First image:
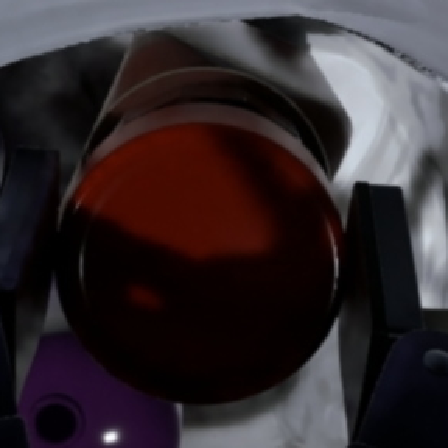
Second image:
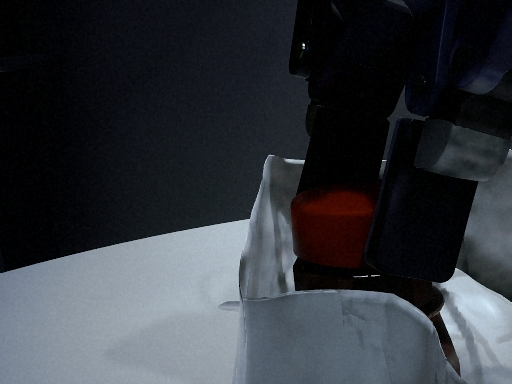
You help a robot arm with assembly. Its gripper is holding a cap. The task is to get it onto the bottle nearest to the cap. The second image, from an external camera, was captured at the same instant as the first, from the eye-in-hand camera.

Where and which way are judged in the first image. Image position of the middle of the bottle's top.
(204, 212)
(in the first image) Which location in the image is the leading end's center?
(201, 240)
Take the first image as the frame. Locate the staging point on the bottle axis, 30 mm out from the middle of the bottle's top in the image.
(204, 267)
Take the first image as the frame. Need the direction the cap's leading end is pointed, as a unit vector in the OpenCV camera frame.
[0.01, -0.21, 0.98]
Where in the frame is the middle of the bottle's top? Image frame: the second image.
(361, 257)
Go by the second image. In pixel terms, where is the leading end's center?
(372, 244)
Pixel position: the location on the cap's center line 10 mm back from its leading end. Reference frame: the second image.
(370, 209)
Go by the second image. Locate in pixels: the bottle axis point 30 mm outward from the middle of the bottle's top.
(350, 149)
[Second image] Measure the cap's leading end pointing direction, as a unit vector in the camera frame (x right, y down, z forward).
[0.08, 0.98, 0.18]
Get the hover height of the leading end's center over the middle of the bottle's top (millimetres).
3 mm
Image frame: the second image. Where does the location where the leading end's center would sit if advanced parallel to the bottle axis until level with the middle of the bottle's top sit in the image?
(373, 254)
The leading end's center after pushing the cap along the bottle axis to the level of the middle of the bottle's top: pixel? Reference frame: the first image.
(201, 235)
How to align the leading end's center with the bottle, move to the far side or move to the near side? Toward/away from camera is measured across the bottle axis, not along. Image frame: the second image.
Near side
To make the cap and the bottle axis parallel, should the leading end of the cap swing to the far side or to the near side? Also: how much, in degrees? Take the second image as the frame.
Far side, 1.1 degrees
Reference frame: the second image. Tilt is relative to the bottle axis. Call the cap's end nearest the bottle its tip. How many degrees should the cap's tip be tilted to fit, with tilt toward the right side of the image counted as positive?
1.9°
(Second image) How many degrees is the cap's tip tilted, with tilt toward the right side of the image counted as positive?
-1.9°
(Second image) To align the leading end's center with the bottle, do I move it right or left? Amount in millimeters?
Left, 3 mm
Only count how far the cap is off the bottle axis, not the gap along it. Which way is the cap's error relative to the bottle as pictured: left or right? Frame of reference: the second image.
Right
